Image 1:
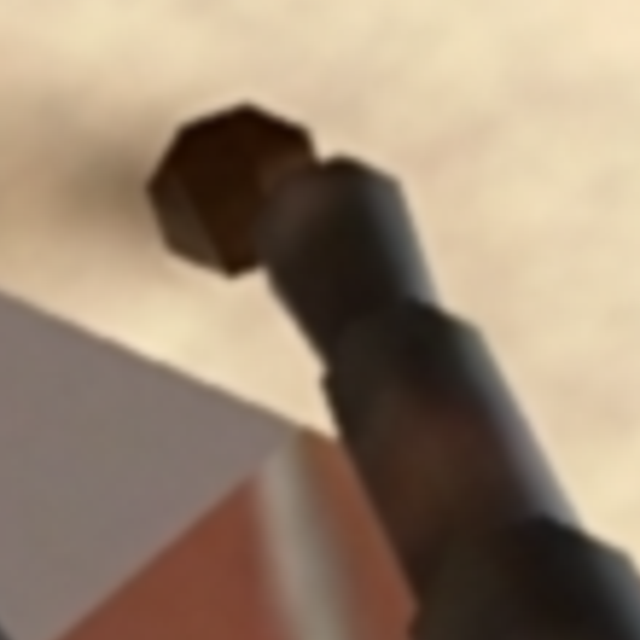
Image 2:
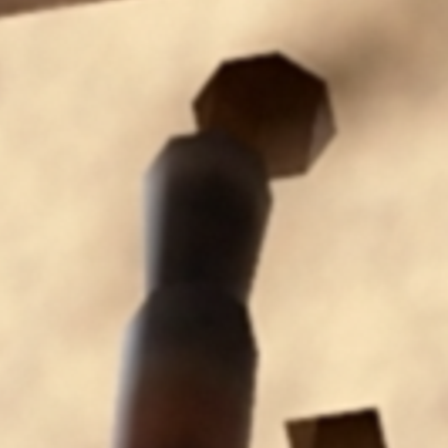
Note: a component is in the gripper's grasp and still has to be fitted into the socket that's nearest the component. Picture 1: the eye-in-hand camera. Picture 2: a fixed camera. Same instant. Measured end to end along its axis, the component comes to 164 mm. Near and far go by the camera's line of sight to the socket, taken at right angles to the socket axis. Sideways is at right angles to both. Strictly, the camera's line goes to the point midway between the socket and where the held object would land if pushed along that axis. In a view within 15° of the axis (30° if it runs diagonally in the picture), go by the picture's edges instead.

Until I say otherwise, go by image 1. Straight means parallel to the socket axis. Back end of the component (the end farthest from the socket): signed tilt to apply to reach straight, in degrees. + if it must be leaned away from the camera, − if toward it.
1.8°

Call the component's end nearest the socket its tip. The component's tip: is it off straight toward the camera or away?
Away, by 1.8°.

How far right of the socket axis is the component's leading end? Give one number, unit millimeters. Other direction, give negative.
3

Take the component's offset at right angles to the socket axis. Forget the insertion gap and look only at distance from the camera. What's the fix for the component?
Move it toward the camera.

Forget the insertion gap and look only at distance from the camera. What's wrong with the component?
Too far from the camera.

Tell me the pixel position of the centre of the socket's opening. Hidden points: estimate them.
(238, 190)

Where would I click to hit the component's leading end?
(330, 226)

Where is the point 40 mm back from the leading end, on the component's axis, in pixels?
(497, 564)

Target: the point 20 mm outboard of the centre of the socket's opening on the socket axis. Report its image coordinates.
(324, 354)

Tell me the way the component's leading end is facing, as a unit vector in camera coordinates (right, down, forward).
[-0.15, -0.23, 0.96]

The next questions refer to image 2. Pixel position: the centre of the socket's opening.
(264, 117)

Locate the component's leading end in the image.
(208, 179)

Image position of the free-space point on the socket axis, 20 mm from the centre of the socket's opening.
(235, 277)

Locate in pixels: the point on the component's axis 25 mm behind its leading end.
(187, 383)

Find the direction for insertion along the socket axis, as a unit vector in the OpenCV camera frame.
[0.11, -0.42, 0.90]

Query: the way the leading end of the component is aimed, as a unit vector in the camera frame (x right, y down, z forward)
[0.08, -0.42, 0.90]

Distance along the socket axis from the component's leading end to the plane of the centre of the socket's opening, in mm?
4 mm

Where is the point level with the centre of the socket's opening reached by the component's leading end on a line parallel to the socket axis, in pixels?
(215, 146)

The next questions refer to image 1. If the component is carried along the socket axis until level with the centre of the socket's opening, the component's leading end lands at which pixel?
(312, 193)
